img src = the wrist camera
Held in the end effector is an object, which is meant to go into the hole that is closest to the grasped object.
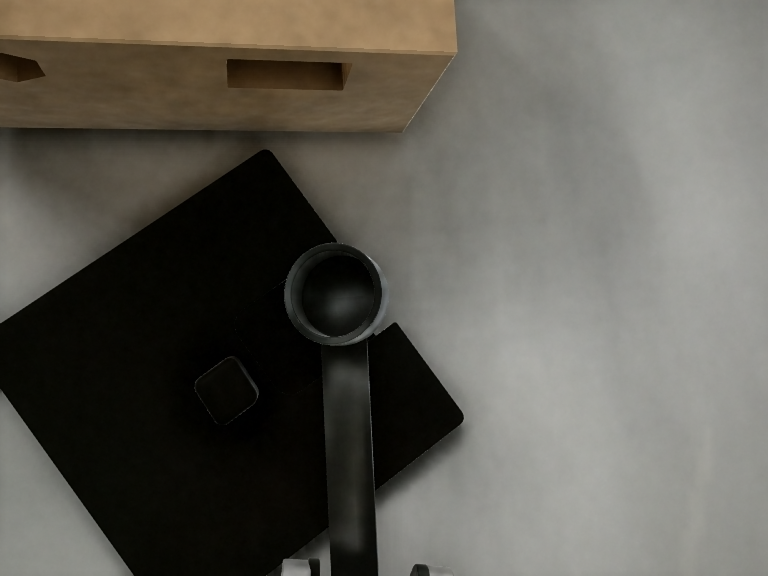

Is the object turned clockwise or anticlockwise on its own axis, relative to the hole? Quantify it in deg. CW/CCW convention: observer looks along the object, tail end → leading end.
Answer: Anticlockwise, 21°
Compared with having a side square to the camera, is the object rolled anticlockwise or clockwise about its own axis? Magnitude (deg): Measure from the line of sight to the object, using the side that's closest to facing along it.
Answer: Anticlockwise, 13°
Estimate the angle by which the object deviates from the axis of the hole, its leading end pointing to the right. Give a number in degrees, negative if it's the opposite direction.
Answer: -1
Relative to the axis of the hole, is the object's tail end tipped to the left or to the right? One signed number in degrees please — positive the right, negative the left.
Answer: 1
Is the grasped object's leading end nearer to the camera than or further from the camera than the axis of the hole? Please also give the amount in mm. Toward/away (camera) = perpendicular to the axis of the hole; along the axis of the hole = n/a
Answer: Further, 4.2 mm
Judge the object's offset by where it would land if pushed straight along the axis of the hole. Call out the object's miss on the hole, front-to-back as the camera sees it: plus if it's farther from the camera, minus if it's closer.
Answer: +4.2 mm
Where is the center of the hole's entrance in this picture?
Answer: (288, 75)
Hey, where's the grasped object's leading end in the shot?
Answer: (334, 246)
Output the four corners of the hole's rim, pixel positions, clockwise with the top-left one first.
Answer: (226, 58), (353, 63), (342, 90), (227, 87)
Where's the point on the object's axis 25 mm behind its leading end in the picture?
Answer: (342, 377)
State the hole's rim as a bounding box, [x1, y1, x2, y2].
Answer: [226, 58, 353, 90]
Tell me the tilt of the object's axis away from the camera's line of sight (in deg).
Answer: 80°
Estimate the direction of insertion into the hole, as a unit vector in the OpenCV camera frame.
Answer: [-0.05, -0.99, 0.11]
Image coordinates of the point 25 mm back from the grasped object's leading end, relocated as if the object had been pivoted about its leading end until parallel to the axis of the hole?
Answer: (341, 377)
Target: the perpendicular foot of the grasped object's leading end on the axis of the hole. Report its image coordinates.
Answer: (295, 243)
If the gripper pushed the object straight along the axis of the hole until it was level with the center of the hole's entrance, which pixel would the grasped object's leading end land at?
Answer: (327, 83)
